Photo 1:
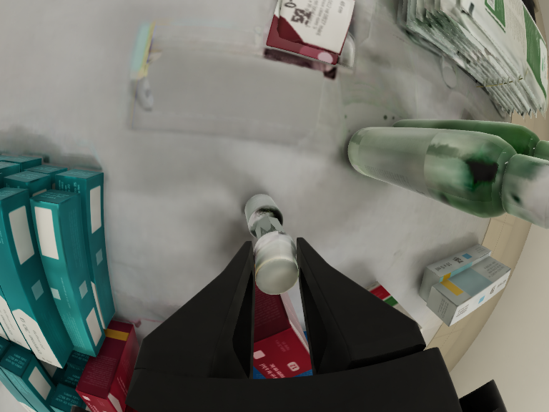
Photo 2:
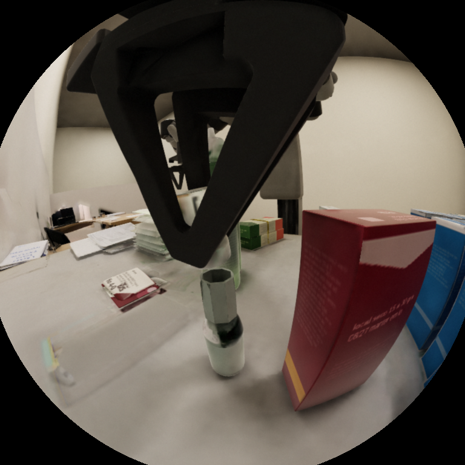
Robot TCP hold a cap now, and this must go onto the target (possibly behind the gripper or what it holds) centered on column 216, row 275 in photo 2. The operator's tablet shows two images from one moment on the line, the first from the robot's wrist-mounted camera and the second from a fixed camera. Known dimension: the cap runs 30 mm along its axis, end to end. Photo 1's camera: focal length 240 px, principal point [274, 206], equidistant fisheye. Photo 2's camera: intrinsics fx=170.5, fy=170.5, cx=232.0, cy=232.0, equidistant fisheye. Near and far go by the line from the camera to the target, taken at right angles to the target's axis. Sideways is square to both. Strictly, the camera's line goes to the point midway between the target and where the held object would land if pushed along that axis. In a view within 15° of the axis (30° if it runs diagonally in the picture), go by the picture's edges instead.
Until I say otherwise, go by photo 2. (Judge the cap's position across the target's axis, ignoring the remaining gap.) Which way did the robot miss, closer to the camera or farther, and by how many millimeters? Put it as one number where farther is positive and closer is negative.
-1.2 mm
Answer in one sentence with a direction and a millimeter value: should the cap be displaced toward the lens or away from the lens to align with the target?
It should be displaced 1.2 mm away from the lens.
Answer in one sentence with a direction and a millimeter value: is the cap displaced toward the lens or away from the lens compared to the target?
It is displaced 1.2 mm toward the lens.
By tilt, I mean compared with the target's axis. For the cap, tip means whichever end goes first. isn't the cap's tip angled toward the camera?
no
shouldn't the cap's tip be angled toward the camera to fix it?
yes
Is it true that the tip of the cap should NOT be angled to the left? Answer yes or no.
no
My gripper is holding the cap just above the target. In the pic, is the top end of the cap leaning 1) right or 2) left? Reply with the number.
2
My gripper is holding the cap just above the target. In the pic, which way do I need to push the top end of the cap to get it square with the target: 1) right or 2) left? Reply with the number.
1
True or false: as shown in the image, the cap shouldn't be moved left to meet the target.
True
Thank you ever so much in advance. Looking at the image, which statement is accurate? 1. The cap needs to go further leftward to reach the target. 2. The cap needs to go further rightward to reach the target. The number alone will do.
2
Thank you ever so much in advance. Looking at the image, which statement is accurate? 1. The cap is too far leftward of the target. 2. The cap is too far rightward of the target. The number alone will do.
1
